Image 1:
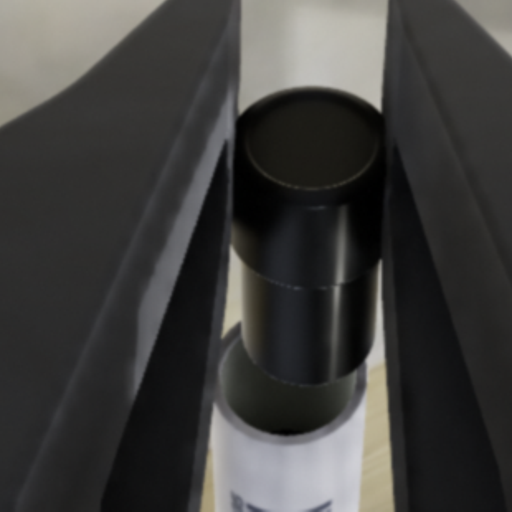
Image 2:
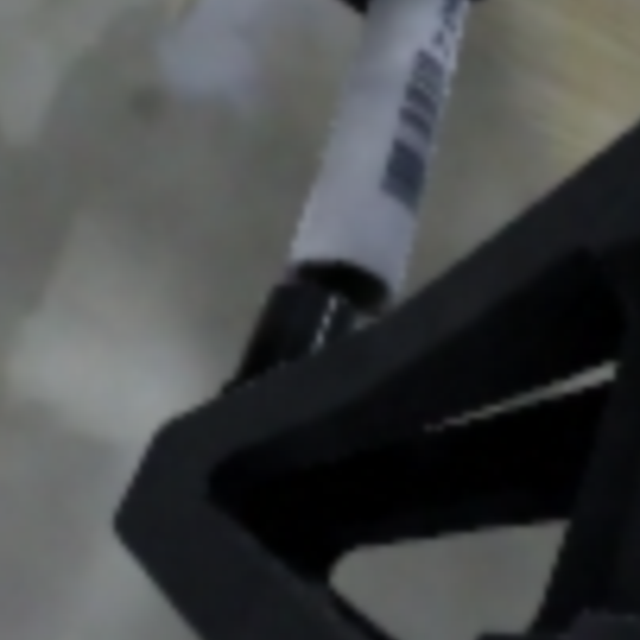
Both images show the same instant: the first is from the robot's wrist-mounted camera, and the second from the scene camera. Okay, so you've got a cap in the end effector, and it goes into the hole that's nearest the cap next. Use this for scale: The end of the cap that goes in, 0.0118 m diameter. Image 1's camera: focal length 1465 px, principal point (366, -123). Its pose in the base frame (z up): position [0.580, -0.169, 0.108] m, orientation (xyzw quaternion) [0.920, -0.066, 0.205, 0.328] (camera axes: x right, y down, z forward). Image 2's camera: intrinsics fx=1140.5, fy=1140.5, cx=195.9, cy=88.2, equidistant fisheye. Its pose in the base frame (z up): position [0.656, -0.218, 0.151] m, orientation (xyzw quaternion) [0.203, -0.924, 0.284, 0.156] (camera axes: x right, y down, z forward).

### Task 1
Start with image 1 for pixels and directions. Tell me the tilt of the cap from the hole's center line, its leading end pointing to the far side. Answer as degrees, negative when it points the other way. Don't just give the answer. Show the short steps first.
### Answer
Leading end at (308, 333)
20 mm back along its center line: (311, 173)
If it were straight, that would be at (312, 186)
The difference has a component of 12.8 px to the far side
At about 9.78 px/mm, that's 12.8 / 9.78 = 1.3 mm
Its tail end leans asin(1.3 / 20) = 4° that way, so its leading end points to the near side
=> -4

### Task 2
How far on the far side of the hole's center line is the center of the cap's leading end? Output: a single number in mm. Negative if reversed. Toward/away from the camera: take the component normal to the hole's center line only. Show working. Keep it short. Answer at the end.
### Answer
Image 1: leading end at (308, 333), hole at (288, 371)
Image 2: leading end at (313, 304), hole at (340, 289)
Let g be the gap along the axis, d the offset away from image 1's camera, and s the offset to the right in image 1
s ≈ 1.7 mm
In image 1 it looks 3.2 mm out along the axis: 0.54 g + 0.84 d - 0.01 s = 3.2
In image 2 it looks 2.7 mm out along the axis: 0.87 g + 0.33 d - 0.36 s = 2.7
Solving: g = 3.1 mm, d = 1.8 mm
=> 1.8
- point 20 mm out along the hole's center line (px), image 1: (290, 229)
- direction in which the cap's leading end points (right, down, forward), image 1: [-0.03, 0.82, 0.57]
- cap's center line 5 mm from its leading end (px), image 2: (300, 340)
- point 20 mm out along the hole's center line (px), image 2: (296, 435)
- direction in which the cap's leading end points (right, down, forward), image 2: [0.35, -0.76, 0.55]
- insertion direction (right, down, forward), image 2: [0.31, -0.74, 0.60]
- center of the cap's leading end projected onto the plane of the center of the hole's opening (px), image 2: (319, 283)
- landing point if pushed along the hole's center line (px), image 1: (308, 353)
